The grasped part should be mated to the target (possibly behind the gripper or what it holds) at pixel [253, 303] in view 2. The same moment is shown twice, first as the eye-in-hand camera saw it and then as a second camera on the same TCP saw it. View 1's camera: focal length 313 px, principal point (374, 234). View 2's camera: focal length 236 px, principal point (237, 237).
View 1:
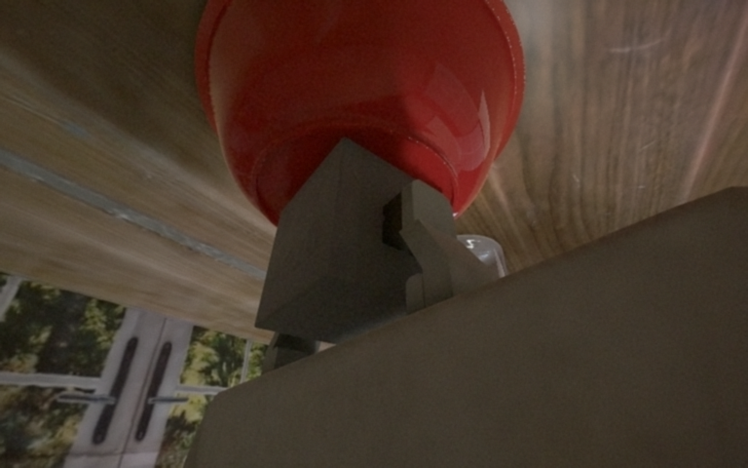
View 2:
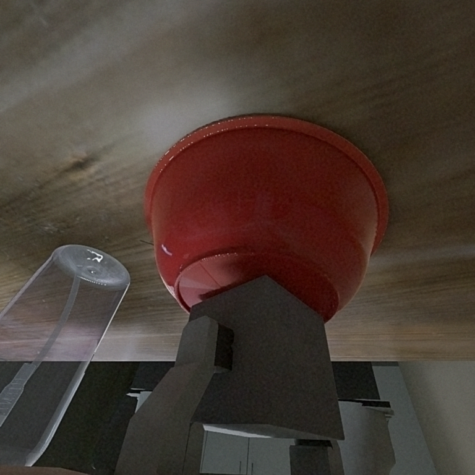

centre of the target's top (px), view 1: (355, 204)
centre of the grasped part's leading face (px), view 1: (362, 205)
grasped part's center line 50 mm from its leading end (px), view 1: (357, 314)
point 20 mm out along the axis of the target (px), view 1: (353, 242)
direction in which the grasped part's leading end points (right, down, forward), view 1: [0.01, -0.82, 0.57]
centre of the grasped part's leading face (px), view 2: (256, 311)
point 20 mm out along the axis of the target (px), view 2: (250, 339)
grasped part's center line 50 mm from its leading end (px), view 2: (255, 421)
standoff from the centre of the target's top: 3 mm
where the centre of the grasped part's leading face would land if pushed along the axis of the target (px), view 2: (257, 307)
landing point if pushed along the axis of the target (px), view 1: (362, 200)
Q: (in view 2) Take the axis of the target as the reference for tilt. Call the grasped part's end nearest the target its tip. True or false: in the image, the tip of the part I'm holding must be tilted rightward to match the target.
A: True
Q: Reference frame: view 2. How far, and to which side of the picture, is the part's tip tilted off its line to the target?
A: 3° to the left
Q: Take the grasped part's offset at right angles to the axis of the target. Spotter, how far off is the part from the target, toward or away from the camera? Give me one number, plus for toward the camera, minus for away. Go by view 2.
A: -4 mm
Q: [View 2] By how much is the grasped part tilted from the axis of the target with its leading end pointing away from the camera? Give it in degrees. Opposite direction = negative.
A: -1
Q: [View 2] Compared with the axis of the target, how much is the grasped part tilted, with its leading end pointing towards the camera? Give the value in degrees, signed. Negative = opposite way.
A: 1
